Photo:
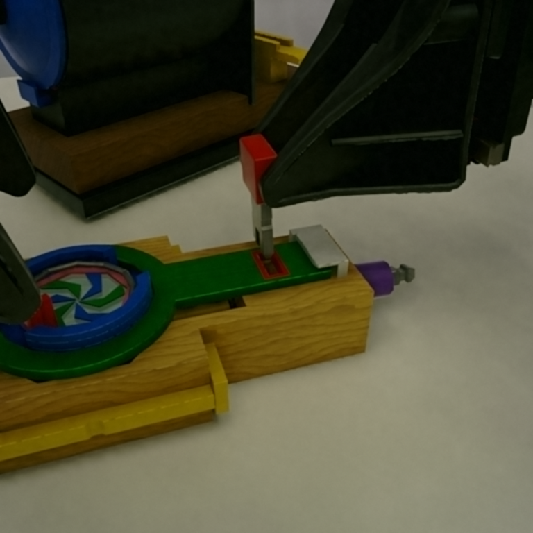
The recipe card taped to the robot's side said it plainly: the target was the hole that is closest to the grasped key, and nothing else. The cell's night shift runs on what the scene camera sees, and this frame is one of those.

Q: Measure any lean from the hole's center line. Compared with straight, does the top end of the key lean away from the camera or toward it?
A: toward
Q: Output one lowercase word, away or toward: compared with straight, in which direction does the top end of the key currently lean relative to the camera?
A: toward
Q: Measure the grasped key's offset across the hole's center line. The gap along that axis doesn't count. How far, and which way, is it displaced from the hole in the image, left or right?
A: 2.8 mm left
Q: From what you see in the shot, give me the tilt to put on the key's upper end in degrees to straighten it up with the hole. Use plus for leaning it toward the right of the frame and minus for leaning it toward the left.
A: 2°
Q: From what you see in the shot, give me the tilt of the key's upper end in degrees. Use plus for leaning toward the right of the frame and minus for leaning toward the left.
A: -2°
